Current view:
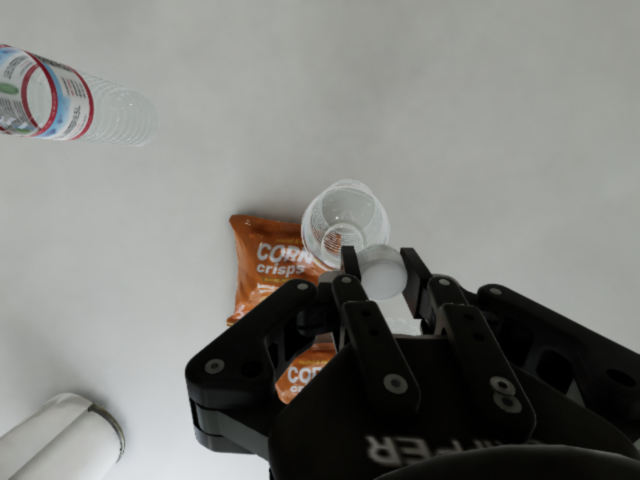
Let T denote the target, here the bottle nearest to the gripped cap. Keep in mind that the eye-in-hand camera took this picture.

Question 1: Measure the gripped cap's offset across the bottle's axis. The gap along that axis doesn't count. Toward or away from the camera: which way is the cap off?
Away from the camera

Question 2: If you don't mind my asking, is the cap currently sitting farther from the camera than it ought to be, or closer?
farther

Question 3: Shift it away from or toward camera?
Toward

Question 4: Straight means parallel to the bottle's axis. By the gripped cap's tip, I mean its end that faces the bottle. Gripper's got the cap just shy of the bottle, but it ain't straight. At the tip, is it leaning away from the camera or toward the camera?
Toward

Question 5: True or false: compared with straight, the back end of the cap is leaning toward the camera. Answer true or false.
false

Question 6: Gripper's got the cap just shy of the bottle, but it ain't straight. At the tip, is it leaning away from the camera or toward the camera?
Toward

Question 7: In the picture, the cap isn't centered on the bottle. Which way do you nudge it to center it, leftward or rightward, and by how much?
Leftward, 19.0 mm

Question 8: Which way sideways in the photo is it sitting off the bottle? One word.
right
